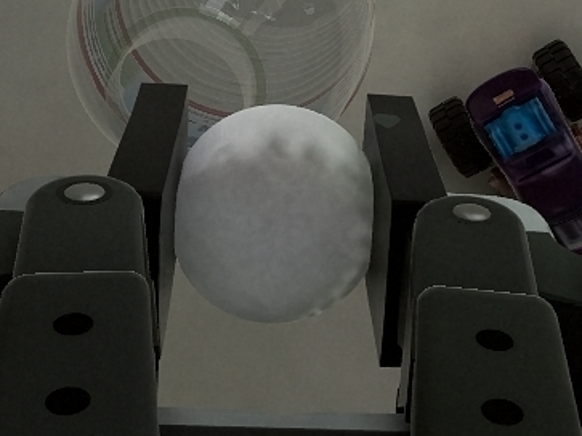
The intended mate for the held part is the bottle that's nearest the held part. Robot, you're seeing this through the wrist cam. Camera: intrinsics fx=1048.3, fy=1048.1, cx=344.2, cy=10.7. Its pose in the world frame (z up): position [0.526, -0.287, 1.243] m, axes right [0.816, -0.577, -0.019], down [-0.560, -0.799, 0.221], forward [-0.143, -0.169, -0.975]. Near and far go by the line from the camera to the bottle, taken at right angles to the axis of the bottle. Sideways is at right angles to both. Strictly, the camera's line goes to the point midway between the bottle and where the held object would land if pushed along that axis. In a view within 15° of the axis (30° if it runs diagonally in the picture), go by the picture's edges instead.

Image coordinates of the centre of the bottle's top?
[174, 105]
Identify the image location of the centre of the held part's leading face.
[276, 198]
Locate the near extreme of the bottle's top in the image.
[198, 42]
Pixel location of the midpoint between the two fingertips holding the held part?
[277, 159]
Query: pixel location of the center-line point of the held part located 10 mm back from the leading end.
[276, 228]
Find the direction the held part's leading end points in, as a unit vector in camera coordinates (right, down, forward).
[-0.06, -0.22, 0.97]
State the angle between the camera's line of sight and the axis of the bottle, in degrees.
20.6°
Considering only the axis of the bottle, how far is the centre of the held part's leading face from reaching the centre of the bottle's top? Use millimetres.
21.7 mm
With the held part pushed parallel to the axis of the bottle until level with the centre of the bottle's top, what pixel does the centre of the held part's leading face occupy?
[287, 146]
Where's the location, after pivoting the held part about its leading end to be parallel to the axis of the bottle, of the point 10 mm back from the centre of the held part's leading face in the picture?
[270, 228]
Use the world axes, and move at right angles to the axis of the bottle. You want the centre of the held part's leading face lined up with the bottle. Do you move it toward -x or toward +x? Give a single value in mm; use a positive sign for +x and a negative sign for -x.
-10.8
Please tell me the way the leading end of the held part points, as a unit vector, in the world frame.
[-0.06, 0.05, -1.00]
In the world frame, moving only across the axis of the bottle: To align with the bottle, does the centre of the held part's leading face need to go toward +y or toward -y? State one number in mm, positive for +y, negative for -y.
16.0
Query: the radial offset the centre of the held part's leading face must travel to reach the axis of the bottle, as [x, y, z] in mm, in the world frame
[-10.8, 16.0, 0.0]
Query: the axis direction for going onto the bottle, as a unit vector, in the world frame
[0.00, 0.00, -1.00]
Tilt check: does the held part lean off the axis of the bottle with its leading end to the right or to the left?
left
